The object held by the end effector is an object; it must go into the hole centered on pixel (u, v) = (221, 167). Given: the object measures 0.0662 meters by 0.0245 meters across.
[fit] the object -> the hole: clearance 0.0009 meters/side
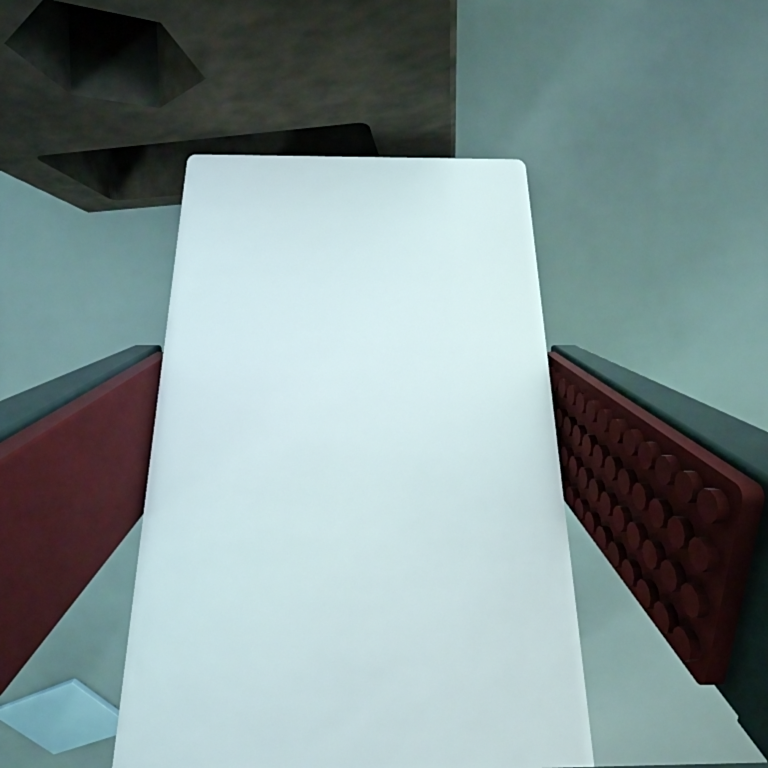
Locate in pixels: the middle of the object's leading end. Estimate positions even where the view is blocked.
x=358, y=193

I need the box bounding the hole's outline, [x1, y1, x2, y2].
[31, 121, 385, 200]

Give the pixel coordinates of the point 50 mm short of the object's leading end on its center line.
x=358, y=418

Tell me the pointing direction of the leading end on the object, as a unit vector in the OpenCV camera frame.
[-0.01, -0.95, 0.31]

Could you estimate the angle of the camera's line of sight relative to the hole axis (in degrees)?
68 degrees

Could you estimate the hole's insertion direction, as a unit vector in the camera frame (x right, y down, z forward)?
[-0.04, -1.00, 0.01]

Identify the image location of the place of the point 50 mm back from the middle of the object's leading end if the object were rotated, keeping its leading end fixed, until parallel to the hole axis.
x=368, y=425

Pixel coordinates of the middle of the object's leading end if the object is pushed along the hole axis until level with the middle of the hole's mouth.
x=357, y=161

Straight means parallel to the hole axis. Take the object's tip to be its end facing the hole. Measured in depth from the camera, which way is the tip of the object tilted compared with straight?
Away from the camera

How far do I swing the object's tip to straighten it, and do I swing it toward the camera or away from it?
17°, toward the camera

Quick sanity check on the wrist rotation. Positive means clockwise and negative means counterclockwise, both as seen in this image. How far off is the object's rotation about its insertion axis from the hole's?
10°

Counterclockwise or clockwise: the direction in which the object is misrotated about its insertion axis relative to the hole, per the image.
clockwise

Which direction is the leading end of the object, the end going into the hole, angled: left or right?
right

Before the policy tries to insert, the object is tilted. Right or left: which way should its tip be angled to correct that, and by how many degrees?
Left, 4 degrees

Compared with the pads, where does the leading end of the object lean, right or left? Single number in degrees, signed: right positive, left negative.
0

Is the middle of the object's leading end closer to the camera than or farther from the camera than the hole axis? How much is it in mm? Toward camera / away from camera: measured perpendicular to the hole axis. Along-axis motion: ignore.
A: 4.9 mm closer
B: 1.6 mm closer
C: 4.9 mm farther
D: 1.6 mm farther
A

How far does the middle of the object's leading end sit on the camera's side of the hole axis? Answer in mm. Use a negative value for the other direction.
+4.9
